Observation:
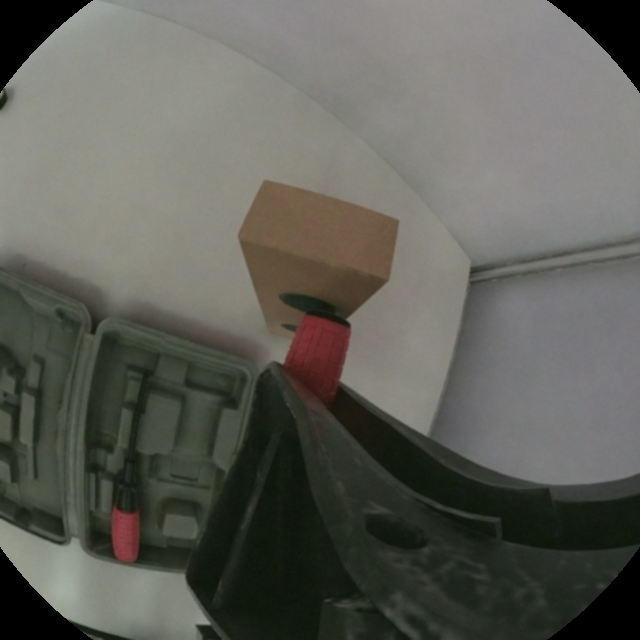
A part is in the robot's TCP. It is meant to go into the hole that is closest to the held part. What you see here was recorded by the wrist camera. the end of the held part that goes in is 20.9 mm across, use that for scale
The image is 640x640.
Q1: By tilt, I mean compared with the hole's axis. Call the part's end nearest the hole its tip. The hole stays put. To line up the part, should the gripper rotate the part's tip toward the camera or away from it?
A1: Rotate the tip 7° away from the camera.
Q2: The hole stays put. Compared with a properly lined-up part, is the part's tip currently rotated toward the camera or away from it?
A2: The tip is rotated 7° toward the camera.
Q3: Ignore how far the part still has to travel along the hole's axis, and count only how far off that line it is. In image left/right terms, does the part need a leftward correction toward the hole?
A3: Yes
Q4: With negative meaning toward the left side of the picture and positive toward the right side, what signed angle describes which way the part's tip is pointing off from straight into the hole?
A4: +2°
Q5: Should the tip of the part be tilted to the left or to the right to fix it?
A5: The tip should be tilted to the left.
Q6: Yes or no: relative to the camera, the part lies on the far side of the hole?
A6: No
